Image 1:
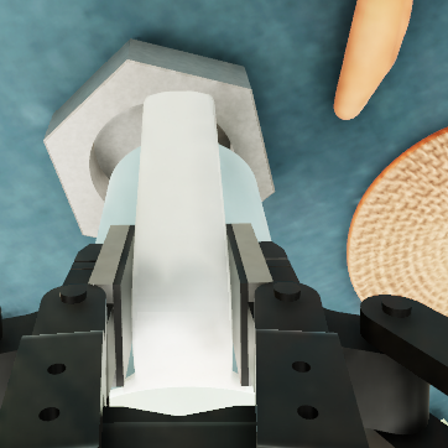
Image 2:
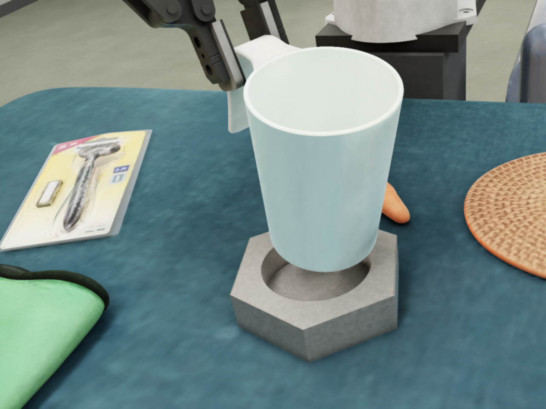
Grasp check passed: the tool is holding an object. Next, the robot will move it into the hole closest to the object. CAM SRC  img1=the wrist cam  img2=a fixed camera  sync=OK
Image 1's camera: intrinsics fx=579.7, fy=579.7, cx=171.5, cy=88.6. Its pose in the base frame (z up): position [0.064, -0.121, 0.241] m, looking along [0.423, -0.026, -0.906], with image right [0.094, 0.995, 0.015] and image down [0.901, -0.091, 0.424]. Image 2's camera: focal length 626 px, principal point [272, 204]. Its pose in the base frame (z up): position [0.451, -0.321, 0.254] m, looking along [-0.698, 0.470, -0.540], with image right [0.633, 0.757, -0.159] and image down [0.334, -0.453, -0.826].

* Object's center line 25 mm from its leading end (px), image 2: [323, 203]
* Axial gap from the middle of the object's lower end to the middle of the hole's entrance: 18.1 mm
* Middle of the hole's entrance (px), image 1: [162, 167]

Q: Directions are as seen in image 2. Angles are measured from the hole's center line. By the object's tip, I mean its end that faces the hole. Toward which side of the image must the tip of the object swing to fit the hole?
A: Right

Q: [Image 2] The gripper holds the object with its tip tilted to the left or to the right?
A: The tip is tilted to the left.
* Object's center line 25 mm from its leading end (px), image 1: [182, 234]

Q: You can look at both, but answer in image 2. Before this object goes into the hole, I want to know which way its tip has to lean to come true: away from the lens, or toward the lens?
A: Toward the lens

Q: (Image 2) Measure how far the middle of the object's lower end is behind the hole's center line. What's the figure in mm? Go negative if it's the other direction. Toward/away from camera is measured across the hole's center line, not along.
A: 5.0
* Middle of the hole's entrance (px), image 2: [315, 263]
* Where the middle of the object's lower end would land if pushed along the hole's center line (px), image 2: [326, 256]
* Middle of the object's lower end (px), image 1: [182, 189]
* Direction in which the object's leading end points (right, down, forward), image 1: [0.01, -0.60, 0.80]
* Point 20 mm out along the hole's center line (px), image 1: [162, 192]
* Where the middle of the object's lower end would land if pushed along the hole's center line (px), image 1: [181, 166]
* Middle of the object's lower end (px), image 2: [323, 233]

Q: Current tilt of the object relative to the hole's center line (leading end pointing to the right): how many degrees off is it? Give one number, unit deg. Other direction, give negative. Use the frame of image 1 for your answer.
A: 1.4
